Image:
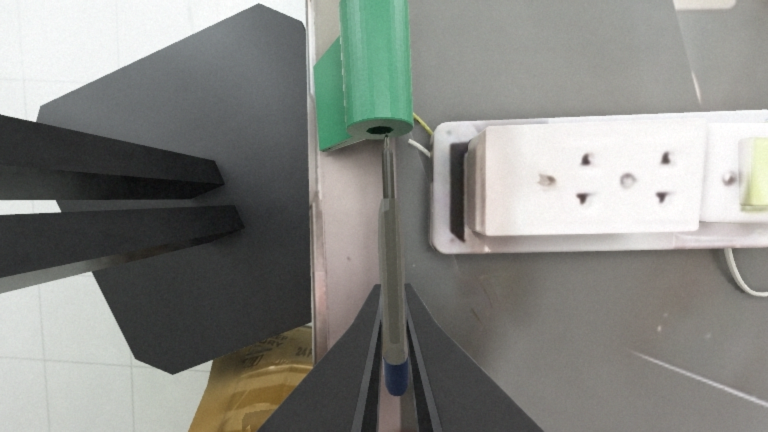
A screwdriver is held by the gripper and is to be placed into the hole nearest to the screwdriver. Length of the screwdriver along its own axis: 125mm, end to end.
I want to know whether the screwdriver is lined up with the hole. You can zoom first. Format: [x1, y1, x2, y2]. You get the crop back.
[330, 80, 430, 180]
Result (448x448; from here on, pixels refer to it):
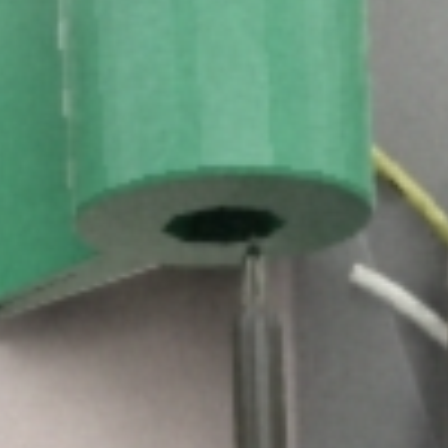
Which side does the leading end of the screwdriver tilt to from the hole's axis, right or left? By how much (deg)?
Right, 1 degree
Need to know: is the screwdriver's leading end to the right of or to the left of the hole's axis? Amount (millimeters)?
Right, 2.9 mm
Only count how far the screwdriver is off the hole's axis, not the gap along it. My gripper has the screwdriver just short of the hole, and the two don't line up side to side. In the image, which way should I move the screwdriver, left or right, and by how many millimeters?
Left, 2.9 mm
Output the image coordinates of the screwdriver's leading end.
(252, 235)
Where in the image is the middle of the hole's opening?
(224, 226)
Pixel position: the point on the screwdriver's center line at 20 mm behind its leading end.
(260, 433)
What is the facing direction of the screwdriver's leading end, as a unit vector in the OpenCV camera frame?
[-0.04, -1.00, -0.08]
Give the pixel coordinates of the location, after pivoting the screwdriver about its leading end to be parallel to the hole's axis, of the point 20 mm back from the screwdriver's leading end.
(262, 433)
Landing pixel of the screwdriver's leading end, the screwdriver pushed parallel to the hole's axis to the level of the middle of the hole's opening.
(251, 214)
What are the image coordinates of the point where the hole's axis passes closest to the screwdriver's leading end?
(225, 247)
